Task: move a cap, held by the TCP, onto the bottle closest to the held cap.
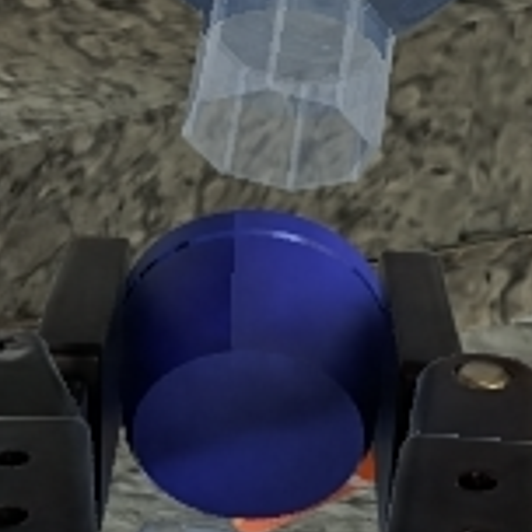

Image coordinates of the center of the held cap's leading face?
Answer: [253, 313]
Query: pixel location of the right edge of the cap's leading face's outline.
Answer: [384, 328]
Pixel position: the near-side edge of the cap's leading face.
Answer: [265, 205]
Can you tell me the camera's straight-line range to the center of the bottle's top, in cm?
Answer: 19.5 cm
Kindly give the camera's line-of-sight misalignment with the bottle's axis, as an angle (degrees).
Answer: 59
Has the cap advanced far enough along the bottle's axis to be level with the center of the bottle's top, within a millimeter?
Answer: No
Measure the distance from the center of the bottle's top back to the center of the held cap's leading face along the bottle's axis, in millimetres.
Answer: 26.1
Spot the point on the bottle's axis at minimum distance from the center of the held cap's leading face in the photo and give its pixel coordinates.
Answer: [249, 322]
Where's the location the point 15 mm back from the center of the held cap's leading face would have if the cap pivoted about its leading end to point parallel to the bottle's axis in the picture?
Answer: [234, 430]
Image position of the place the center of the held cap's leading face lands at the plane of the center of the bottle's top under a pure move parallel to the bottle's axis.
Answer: [283, 128]
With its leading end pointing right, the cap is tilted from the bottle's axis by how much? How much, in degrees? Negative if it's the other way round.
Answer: -4
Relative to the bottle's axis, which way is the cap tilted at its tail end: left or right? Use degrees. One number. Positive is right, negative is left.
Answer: 4
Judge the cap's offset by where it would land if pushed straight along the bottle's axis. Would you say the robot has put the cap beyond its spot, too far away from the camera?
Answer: No
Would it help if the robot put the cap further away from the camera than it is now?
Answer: Yes
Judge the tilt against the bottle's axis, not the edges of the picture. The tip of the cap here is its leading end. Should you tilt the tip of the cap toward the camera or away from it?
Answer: toward
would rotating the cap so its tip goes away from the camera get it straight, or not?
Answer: no
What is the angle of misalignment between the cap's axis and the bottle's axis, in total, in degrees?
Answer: 27
